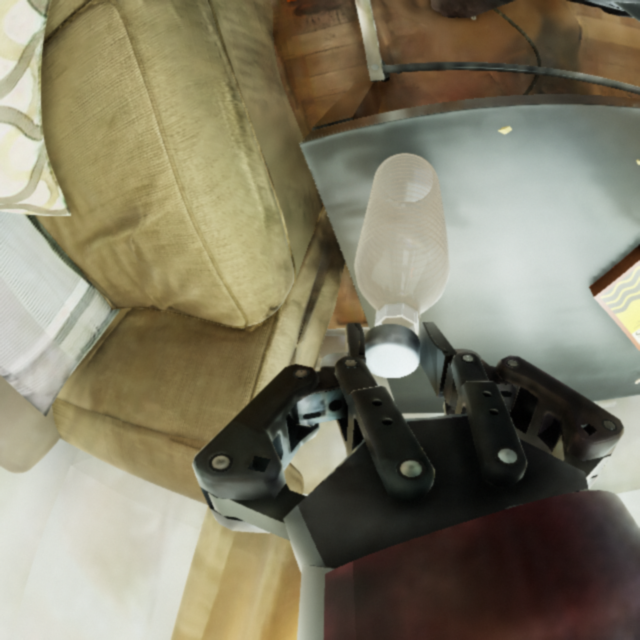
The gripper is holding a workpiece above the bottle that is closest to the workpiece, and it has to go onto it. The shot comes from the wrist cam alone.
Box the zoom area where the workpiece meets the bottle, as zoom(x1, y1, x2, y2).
zoom(360, 280, 460, 380)
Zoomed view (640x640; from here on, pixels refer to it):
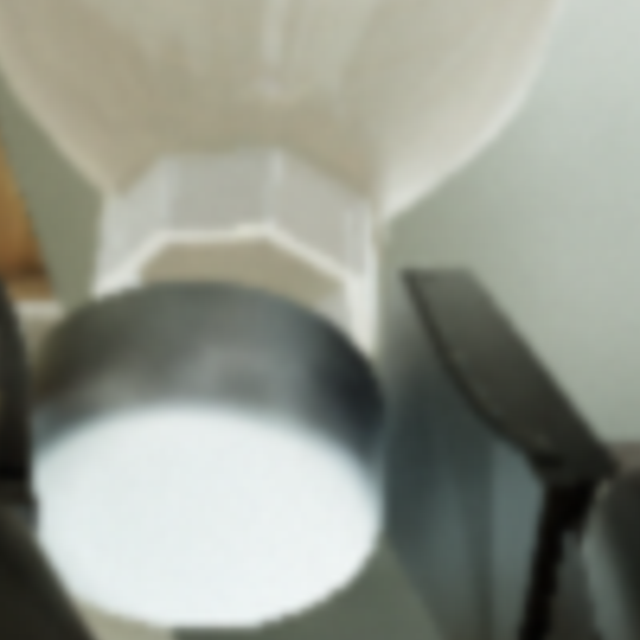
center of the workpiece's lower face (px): [202, 403]
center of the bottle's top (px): [234, 321]
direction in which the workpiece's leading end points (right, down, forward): [0.21, -0.71, 0.68]
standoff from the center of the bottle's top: 9 mm
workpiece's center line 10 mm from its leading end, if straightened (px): [191, 501]
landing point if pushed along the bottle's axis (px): [210, 320]

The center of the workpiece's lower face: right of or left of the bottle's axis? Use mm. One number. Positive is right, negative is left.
-2

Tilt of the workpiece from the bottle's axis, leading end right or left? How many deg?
0°

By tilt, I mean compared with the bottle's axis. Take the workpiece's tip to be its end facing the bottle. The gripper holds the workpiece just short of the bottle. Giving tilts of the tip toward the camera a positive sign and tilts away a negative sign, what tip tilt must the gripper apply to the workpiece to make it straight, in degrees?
+3°
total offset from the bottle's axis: 2 mm
